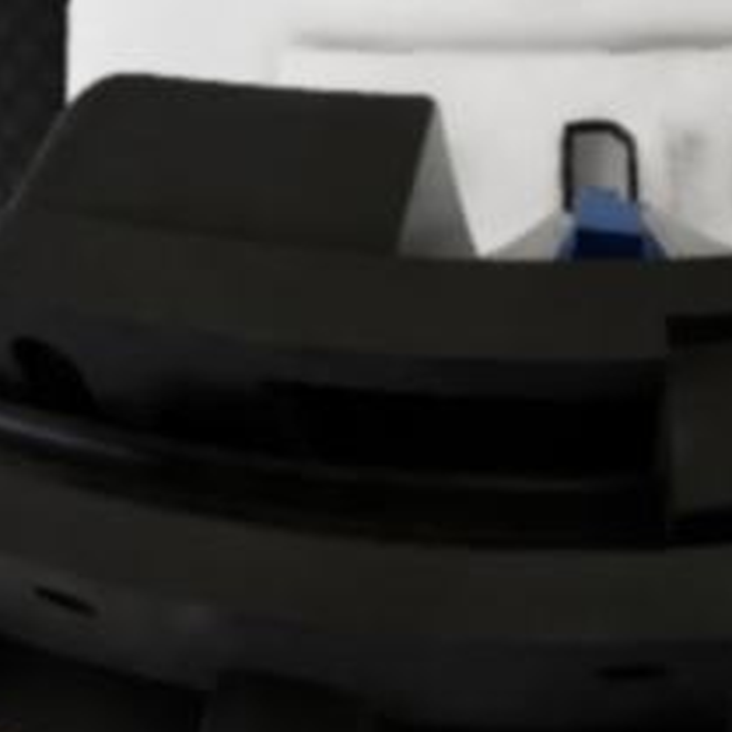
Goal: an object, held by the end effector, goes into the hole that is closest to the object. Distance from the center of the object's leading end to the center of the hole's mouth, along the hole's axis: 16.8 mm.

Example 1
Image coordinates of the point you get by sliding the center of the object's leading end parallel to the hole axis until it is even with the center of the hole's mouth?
(603, 214)

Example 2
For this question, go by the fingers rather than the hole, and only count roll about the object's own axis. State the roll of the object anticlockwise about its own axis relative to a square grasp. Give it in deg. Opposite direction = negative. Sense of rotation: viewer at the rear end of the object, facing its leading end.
-8

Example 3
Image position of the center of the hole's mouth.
(601, 179)

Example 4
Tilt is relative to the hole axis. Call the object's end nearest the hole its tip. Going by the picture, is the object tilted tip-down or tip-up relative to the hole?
tip-up

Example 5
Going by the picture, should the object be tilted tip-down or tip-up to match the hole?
tip-down

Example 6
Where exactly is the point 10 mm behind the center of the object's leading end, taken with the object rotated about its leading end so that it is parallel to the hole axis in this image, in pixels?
(603, 248)

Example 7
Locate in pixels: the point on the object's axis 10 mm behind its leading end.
(604, 256)

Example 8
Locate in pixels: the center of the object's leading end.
(603, 234)

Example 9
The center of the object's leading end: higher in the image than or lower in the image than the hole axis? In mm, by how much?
Lower, 6.9 mm

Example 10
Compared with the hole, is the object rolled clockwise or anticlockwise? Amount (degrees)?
Clockwise, 9 degrees

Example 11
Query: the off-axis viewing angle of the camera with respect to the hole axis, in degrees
11 degrees

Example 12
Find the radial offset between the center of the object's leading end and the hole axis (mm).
6.9 mm
